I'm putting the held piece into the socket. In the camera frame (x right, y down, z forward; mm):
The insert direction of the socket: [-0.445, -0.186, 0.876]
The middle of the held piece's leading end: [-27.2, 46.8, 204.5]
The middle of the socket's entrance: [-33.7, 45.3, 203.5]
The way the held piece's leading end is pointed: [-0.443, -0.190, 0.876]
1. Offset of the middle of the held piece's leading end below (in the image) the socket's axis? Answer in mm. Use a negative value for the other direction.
1.7

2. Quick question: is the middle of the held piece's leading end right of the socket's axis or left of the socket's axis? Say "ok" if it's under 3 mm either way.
Right

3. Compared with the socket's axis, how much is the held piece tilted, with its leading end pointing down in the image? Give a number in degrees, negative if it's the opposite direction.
0
